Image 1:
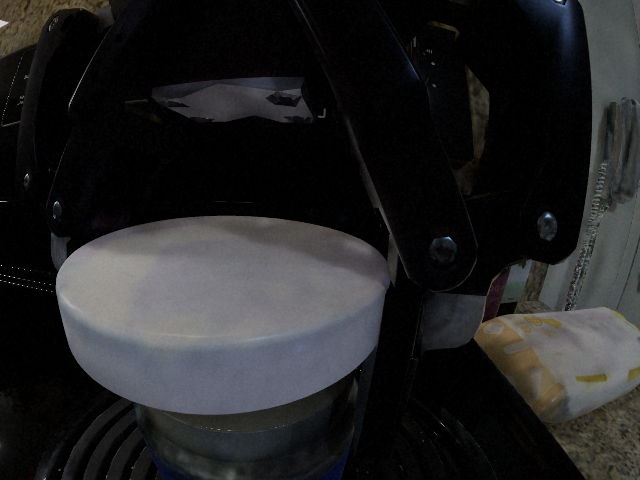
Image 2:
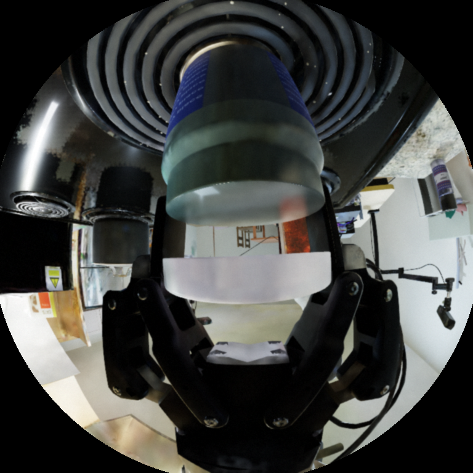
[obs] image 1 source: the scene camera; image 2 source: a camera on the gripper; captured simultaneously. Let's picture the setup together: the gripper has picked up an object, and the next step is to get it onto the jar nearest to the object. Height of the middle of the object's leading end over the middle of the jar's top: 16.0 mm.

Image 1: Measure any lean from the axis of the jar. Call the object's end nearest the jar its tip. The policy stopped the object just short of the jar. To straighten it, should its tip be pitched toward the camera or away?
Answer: Its tip should be pitched away from the camera.

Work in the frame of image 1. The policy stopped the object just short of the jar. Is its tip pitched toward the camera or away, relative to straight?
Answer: Its tip is pitched toward the camera.

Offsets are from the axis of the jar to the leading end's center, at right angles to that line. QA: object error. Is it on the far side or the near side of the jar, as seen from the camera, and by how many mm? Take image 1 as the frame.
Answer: Near side, 6.4 mm

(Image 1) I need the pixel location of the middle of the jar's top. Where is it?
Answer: (242, 340)

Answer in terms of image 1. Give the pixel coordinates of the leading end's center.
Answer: (223, 298)

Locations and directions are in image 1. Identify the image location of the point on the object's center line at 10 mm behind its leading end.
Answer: (221, 253)

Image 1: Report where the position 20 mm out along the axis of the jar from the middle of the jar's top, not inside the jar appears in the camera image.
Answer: (239, 268)

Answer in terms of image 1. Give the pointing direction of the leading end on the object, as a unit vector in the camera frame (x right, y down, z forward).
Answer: [-0.06, 0.96, 0.26]

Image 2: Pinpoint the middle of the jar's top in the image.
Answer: (245, 214)

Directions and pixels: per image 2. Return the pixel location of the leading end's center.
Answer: (246, 256)

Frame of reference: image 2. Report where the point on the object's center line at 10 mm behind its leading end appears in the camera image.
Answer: (246, 280)

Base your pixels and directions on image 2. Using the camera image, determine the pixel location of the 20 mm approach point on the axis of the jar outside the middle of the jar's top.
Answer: (247, 267)

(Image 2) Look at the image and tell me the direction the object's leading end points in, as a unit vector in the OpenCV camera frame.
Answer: [-0.02, -0.99, 0.13]

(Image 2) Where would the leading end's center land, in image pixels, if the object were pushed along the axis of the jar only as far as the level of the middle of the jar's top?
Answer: (244, 218)

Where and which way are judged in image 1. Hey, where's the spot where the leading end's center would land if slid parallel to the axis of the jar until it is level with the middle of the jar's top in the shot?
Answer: (228, 356)
